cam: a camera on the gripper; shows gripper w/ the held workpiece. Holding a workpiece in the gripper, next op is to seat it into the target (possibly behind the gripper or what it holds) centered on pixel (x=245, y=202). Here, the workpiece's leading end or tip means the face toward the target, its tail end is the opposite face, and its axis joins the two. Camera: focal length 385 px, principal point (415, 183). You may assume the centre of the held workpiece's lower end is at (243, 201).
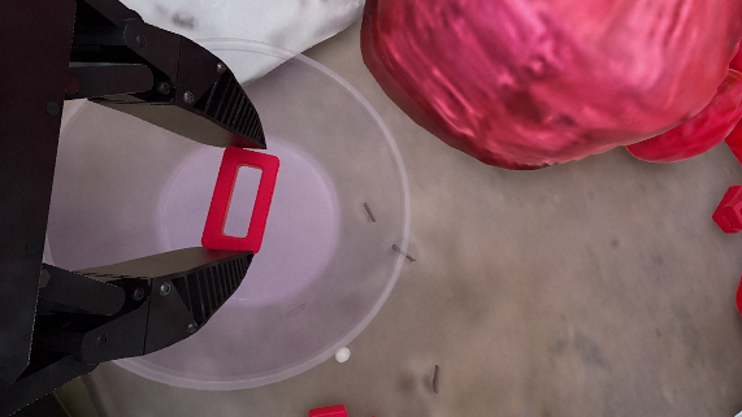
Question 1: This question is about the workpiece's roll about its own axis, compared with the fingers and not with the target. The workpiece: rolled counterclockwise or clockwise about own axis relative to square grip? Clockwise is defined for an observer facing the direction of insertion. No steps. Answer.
clockwise

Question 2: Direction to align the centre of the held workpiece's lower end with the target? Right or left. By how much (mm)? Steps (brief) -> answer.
Leading end at (243, 201), target at (245, 202)
Gap along the axis ≈ 1.9 mm
Pushed straight in, it lands at (244, 202)
Its miss has a component of 1.0 px left
Scale that way ≈ 2.27 px/mm
Offset = 1.0 / 2.27 = 0.4 mm
Answer: 0.4 mm right
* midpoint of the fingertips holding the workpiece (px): (236, 197)
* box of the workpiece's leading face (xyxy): [203, 148, 281, 254]
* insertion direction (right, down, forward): [-0.28, 0.16, 0.95]
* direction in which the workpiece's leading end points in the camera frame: [-0.33, 0.10, 0.94]
